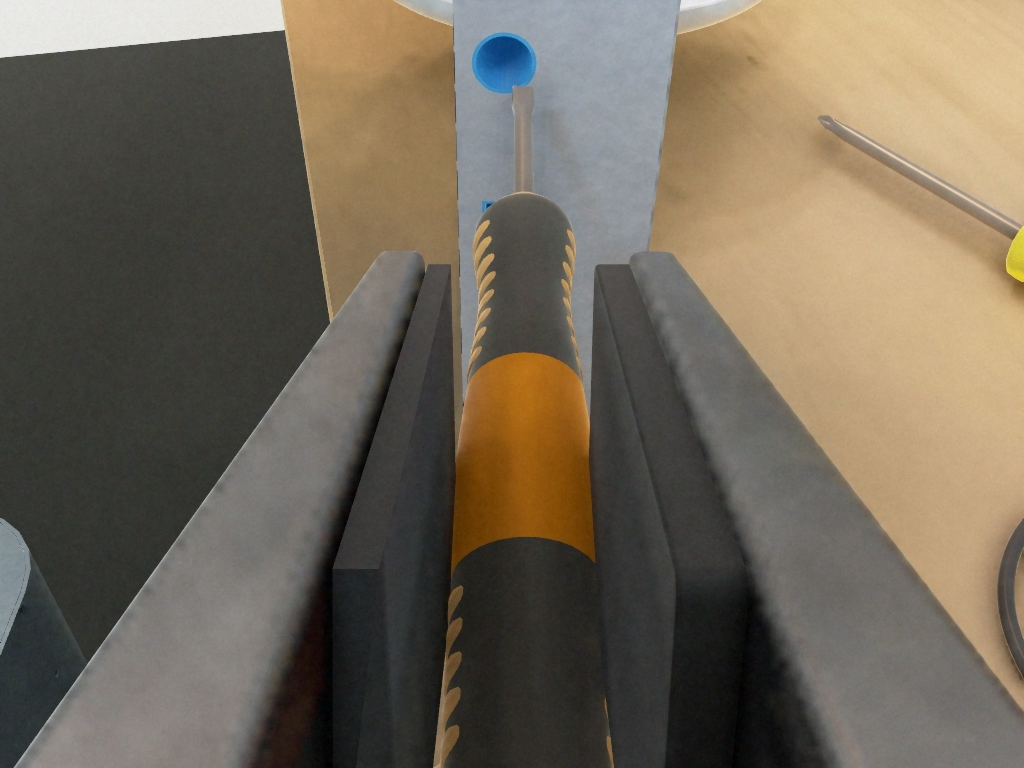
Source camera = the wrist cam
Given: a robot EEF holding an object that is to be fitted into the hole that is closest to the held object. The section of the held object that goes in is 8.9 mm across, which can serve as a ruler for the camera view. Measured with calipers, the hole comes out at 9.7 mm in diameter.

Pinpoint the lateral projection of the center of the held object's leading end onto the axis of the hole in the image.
(502,103)

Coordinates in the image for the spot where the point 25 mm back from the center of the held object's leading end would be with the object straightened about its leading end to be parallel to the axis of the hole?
(522,171)

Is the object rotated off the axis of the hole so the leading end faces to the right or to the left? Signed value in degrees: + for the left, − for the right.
1

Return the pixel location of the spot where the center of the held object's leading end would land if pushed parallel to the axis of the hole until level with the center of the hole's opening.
(523,48)

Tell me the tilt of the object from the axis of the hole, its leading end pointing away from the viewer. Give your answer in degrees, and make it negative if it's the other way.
1

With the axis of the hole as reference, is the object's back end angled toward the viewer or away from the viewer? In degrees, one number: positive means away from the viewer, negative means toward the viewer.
-1

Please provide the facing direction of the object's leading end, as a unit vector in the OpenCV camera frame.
[0.00, -0.67, 0.74]

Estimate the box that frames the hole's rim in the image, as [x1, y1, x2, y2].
[475, 36, 532, 90]

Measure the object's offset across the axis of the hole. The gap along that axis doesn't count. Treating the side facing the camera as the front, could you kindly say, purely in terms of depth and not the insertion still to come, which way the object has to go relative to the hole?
Toward the back

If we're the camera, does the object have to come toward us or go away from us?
away from us

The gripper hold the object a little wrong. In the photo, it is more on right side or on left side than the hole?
Right side

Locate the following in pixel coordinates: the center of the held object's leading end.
(523,88)

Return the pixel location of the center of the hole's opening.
(504,63)
